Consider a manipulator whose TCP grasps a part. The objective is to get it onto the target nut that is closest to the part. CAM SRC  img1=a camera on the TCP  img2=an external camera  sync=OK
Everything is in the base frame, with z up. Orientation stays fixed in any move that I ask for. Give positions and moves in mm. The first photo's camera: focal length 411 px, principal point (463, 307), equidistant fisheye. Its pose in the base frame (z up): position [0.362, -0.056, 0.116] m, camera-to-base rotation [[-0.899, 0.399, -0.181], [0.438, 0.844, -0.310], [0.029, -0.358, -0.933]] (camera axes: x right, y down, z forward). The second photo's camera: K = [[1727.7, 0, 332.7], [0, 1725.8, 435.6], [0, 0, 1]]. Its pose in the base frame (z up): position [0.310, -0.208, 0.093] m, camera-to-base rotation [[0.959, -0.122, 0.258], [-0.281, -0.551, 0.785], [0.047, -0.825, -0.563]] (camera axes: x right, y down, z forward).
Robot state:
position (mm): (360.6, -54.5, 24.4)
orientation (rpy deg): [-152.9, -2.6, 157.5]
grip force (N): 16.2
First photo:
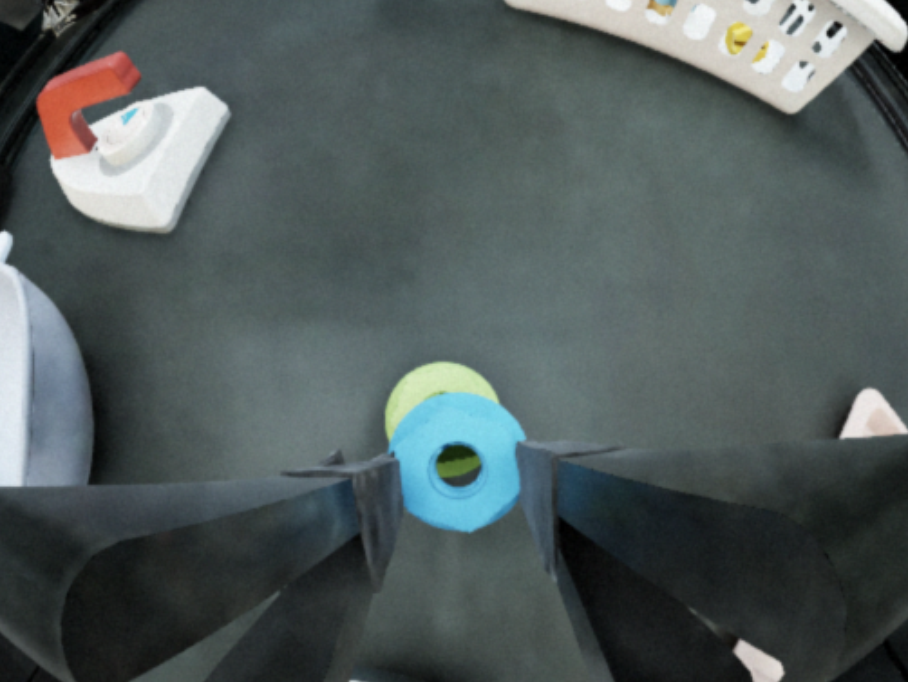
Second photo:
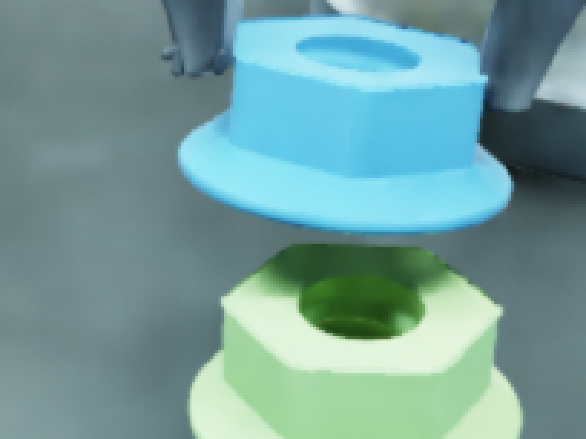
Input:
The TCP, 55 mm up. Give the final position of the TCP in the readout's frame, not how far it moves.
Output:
(360.6, -54.5, 79.4)
